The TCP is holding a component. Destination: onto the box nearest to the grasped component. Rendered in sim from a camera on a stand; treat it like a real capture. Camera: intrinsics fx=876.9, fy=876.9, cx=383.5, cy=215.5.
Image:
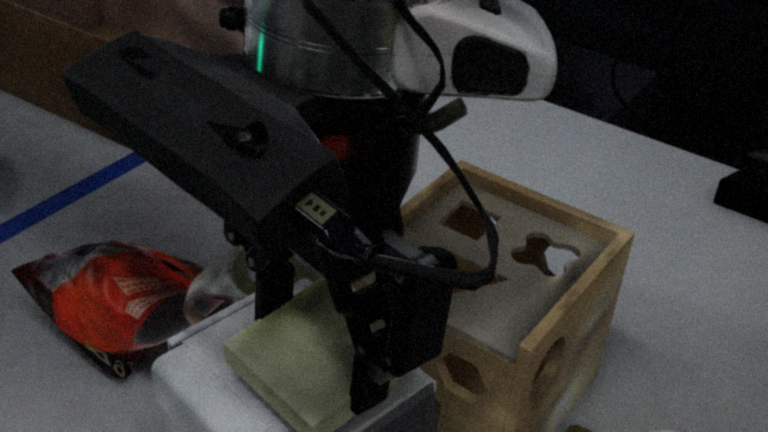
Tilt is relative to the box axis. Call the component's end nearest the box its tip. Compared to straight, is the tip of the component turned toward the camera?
No

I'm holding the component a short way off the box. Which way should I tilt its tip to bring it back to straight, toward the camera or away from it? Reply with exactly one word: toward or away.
toward

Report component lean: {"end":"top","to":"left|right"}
{"end":"top","to":"left"}

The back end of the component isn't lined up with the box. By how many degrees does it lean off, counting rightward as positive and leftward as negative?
-5°

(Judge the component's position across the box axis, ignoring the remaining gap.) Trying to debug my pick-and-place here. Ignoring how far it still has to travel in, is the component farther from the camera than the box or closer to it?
Closer

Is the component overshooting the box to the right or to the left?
right
